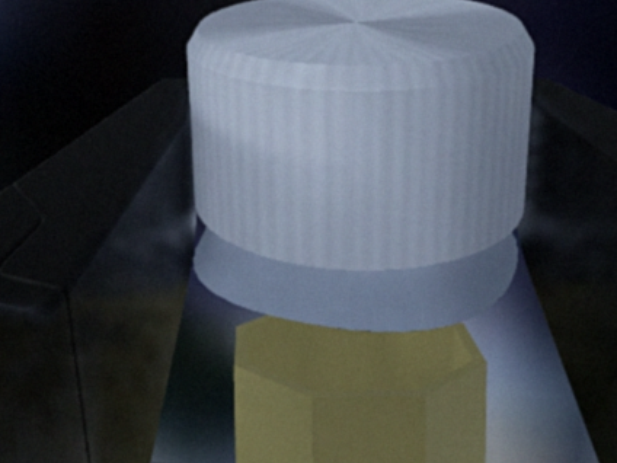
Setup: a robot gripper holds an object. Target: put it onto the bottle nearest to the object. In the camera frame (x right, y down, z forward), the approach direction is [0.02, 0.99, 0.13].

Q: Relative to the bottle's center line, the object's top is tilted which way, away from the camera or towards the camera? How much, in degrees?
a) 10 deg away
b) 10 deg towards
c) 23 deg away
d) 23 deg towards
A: b
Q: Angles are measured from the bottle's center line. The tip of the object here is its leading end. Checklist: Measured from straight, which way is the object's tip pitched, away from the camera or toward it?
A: The tip is pitched 10° away from the camera.
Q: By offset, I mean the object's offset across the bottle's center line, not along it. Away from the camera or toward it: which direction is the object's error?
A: Toward the camera.
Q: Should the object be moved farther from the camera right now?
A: Yes
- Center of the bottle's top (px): (355, 342)
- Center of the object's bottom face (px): (355, 244)
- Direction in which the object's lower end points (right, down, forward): [0.03, 0.95, 0.30]
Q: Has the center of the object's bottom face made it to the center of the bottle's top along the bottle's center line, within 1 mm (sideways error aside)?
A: No
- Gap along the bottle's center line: 13.4 mm
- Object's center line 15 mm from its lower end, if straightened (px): (355, 116)
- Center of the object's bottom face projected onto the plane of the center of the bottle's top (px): (355, 355)
